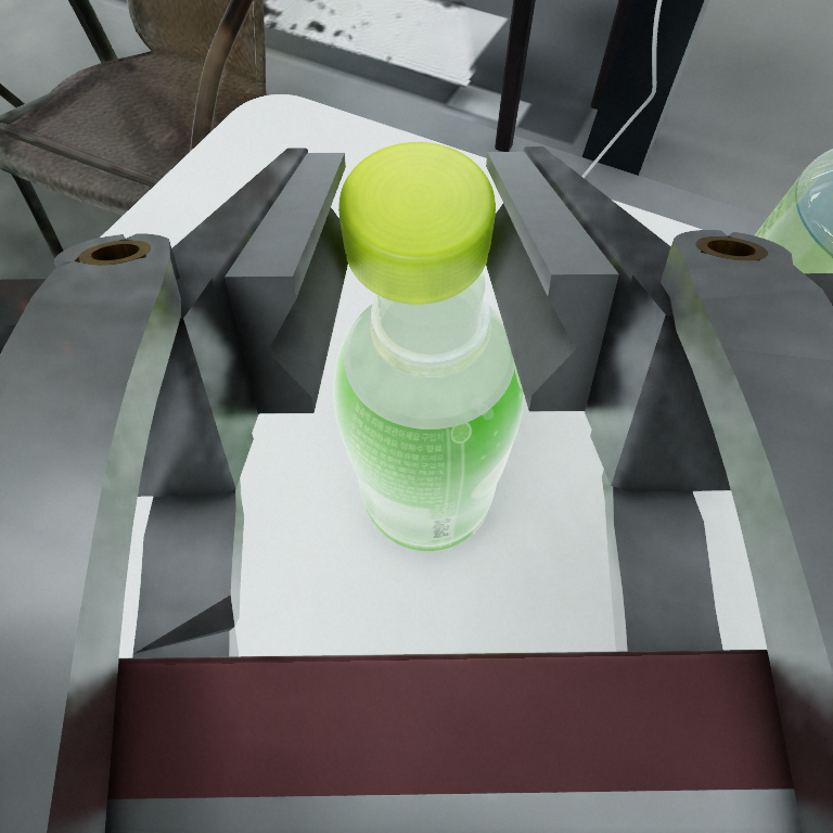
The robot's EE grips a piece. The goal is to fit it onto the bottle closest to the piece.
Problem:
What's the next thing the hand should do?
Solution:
Swing the piece's top 5 deg away from the camera, pivoting on its leading end. Move the piece 3.0 mm right and 1.7 mm away from the camera. Then push it straight on.
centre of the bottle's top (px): [430, 282]
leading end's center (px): [417, 242]
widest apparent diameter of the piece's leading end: 146 px
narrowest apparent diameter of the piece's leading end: 118 px
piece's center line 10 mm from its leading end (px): [417, 207]
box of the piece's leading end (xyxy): [344, 186, 490, 304]
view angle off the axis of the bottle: 41 deg
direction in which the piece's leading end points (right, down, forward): [0.00, 0.36, 0.93]

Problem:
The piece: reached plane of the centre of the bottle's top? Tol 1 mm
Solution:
no
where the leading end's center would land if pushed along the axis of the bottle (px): [417, 287]
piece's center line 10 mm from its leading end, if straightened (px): [416, 204]
